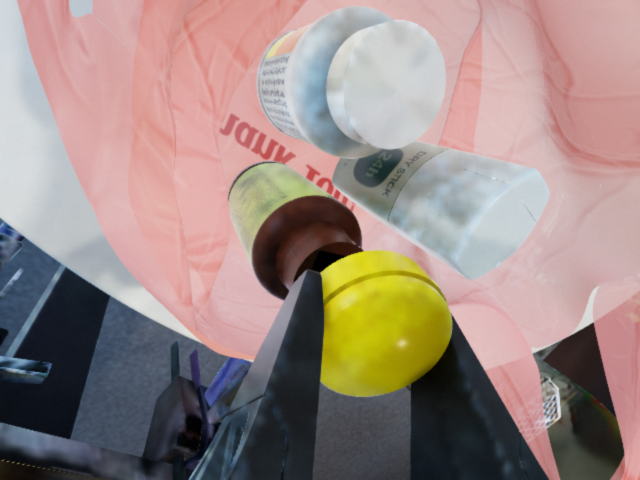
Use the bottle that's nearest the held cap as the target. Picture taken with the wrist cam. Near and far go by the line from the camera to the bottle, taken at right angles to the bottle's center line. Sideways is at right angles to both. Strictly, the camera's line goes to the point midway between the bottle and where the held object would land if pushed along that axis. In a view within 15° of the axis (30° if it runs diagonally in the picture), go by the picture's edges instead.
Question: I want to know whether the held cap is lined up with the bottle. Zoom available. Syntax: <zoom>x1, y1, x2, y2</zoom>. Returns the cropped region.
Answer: <zoom>230, 120, 490, 380</zoom>
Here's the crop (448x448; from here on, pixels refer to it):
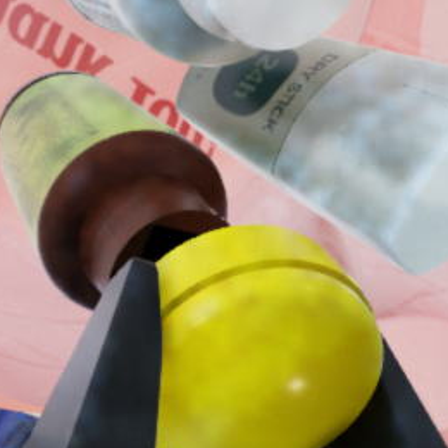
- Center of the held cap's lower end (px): [234, 326]
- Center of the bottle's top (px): [179, 278]
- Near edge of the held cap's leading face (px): [172, 249]
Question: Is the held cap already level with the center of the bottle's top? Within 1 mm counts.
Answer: No
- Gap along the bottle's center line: 26.3 mm
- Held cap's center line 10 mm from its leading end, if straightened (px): [264, 362]
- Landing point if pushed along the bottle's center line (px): [174, 256]
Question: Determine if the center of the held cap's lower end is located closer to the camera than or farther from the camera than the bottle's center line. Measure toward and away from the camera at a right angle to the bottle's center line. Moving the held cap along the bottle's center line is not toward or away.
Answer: Closer
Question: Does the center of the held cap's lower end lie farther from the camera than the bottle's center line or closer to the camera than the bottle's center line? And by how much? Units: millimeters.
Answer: 5.2 mm closer
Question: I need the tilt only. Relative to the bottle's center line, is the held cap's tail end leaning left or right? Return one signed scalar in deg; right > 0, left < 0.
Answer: -10
